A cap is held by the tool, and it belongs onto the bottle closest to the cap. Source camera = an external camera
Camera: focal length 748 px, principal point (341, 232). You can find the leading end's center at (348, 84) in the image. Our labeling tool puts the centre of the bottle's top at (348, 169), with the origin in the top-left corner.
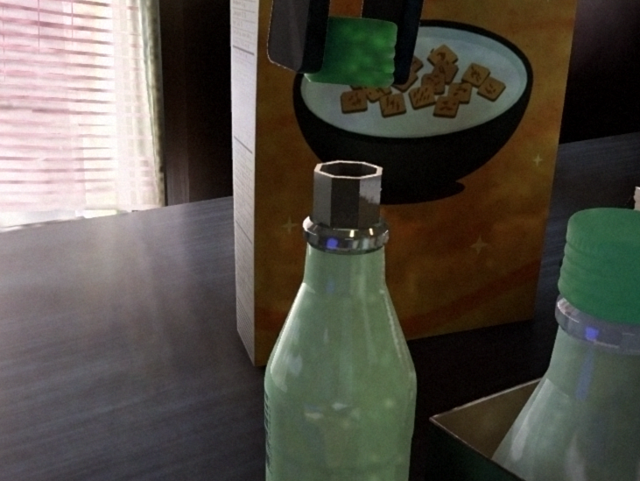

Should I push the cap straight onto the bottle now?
No. Tilt the cap's top 2° left and 7° closer to the camera, pivoting on its leading end. Move the cap 0.0088 m closer to the camera. Then push it straight on.
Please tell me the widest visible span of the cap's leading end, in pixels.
88 px
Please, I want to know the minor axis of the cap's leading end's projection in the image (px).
2 px
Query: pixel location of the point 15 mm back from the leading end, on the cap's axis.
(352, 31)
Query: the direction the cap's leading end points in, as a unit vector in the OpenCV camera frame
[-0.08, 0.97, 0.21]
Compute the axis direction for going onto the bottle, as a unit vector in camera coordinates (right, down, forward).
[-0.03, 0.94, 0.33]
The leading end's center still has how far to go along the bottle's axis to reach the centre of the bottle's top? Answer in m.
0.0230 m
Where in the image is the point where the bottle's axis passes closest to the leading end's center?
(351, 89)
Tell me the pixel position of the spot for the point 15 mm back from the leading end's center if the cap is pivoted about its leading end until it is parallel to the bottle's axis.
(350, 31)
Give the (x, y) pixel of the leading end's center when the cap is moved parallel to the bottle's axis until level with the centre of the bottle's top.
(345, 161)
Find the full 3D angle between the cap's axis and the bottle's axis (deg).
7°
